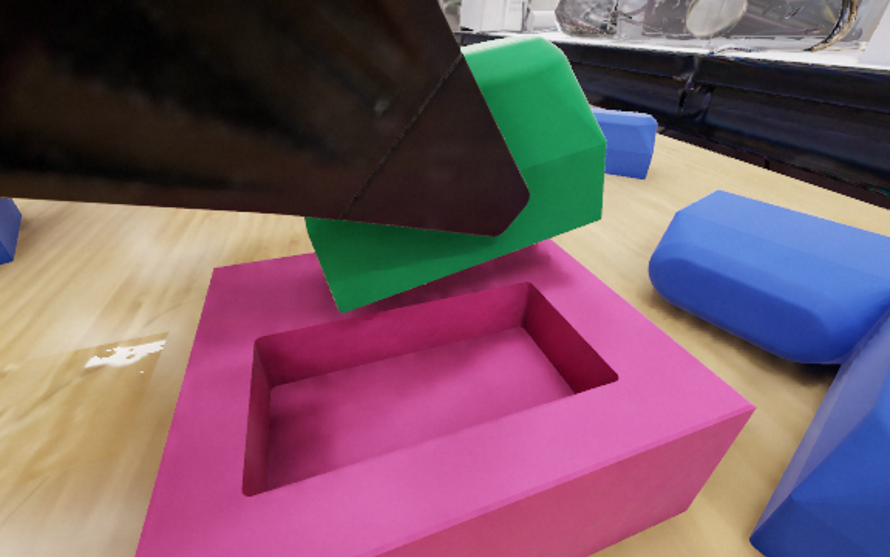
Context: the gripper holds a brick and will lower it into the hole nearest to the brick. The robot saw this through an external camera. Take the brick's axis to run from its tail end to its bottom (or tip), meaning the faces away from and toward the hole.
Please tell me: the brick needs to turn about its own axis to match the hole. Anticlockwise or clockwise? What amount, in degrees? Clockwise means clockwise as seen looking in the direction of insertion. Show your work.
Across its bottom, its midline runs from (330, 276) to (563, 197)
Matched to the hole, that would run from (330, 274) to (565, 198)
So it's rolled about 1° anticlockwise
Final answer: clockwise, 1°

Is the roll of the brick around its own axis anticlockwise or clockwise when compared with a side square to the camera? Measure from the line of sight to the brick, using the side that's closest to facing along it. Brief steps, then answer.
Across its bottom, its midline runs from (330, 276) to (563, 197)
Square to the camera, that would run from (332, 254) to (582, 212)
So it's rolled about 18° anticlockwise
Final answer: anticlockwise

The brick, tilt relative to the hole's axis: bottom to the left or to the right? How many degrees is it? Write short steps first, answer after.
Bottom at (455, 233)
10 mm back along its center line: (449, 197)
If it were straight, that would be at (456, 197)
The difference has a component of 7.4 px to the left
At about 4.18 px/mm, that's 7.4 / 4.18 = 1.8 mm
Its tail end leans asin(1.8 / 10) = 10° that way, so its bottom points to the right
Final answer: right, 10°

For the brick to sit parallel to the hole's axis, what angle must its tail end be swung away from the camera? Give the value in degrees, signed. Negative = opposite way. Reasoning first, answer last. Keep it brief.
If it were straight, the brick would be seen about 62° from end-on
It's seen about 61° from end-on
Its tail end leans 62 - 61 = 1° nearer to the camera, so its bottom points further from the camera
Final answer: +1

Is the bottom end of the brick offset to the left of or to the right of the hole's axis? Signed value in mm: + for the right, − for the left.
+5.4

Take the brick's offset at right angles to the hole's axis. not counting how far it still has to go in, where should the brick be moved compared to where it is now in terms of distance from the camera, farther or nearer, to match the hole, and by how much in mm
nearer, 30.7 mm

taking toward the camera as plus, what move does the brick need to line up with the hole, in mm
+30.7 mm
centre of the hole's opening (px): (428, 357)
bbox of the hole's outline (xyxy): [240, 281, 622, 499]
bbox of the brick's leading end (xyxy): [323, 180, 604, 315]
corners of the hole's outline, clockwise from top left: (254, 338), (529, 281), (622, 379), (240, 499)
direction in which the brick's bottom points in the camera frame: [0.17, 0.83, 0.53]
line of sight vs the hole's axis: 44°
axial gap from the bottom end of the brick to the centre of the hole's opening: 11.8 mm
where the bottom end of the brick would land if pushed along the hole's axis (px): (453, 272)
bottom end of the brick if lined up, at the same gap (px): (428, 311)
